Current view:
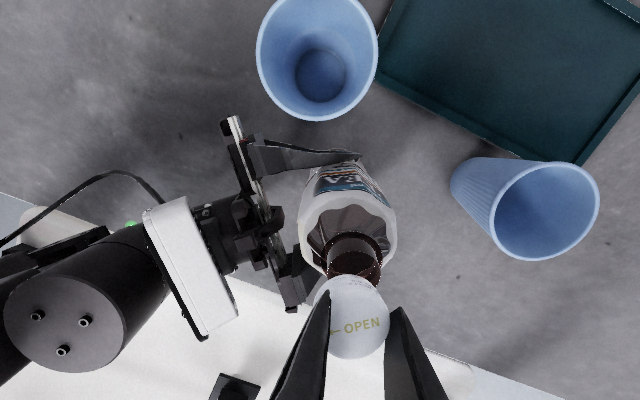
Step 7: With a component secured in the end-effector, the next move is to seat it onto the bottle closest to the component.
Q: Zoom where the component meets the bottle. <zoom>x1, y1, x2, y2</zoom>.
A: <zoom>290, 210, 430, 350</zoom>
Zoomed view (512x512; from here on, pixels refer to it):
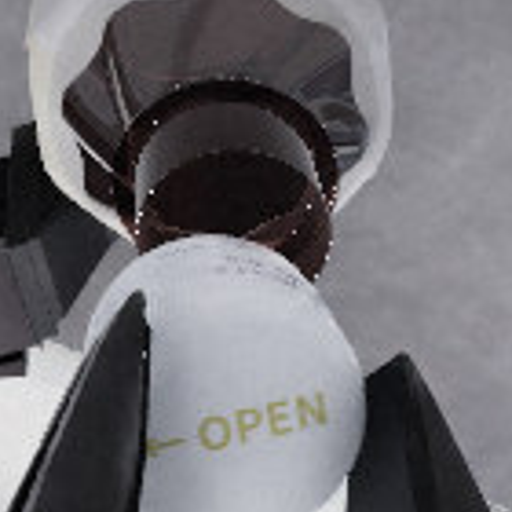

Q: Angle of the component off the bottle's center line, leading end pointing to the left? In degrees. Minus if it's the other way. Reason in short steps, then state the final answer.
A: Leading end at [206, 352]
10 mm back along its center line: [223, 398]
If it were straight, that would be at [213, 413]
The difference has a component of 12.3 px to the right
At about 8.99 px/mm, that's 12.3 / 8.99 = 1.4 mm
Its rear end leans asin(1.4 / 10) = 8° that way, so its leading end points to the left
Answer: 8

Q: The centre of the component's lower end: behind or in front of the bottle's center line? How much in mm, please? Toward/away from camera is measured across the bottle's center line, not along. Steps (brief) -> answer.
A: Leading end at [206, 352], bottle at [233, 238]
Gap along the axis ≈ 7.0 mm
Pushed straight on, it lands at [202, 315]
Its miss has a component of 73.3 px away from the viewer
Scale that way ≈ 6.8 px/mm
Offset = 73.3 / 6.8 = 10.8 mm
Answer: behind, 10.8 mm

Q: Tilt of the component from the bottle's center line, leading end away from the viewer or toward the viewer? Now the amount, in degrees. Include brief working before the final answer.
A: If it were straight, the component would be seen about 39° from end-on
It's seen about 30° from end-on
Its rear end leans 39 - 30 = 9° toward the viewer, so its leading end points away from the viewer
Answer: away, 9°

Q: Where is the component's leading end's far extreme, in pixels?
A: [225, 464]

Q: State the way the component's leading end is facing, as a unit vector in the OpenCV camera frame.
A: [-0.09, -0.12, 0.99]

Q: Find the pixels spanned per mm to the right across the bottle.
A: 8.1

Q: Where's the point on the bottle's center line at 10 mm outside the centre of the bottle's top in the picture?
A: [241, 287]
